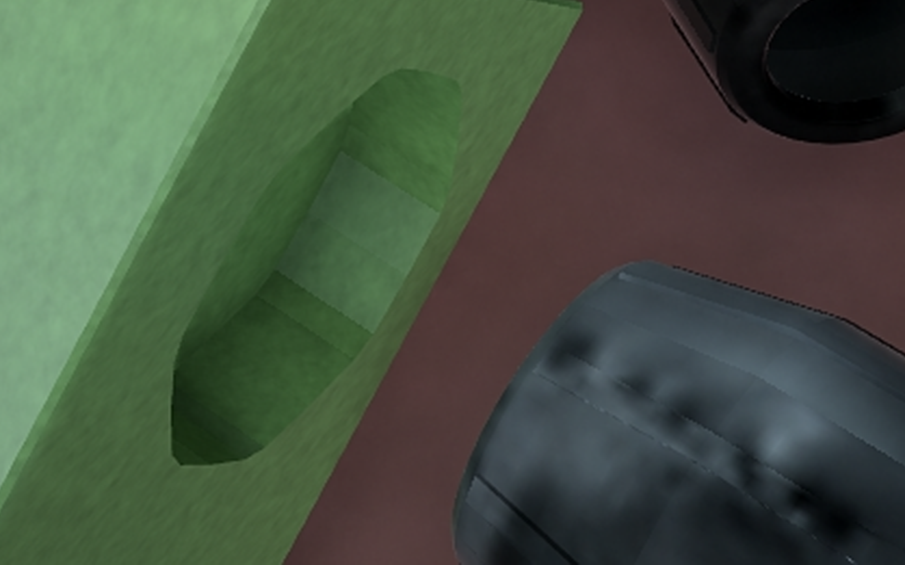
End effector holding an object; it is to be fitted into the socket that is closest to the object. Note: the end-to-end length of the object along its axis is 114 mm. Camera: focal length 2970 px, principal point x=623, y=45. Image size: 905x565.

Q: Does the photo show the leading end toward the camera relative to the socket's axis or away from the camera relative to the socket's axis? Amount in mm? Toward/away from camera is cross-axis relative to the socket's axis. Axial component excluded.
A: away, 25.6 mm
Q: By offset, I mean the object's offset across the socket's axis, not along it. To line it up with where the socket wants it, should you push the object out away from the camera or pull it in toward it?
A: Pull in
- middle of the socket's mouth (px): x=321, y=269
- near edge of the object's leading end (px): x=505, y=378
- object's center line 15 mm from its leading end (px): x=678, y=489
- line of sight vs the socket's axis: 69°
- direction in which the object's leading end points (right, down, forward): [-0.82, -0.48, 0.32]
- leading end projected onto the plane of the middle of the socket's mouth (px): x=404, y=313
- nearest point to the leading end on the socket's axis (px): x=478, y=371
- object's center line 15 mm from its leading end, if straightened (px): x=678, y=491
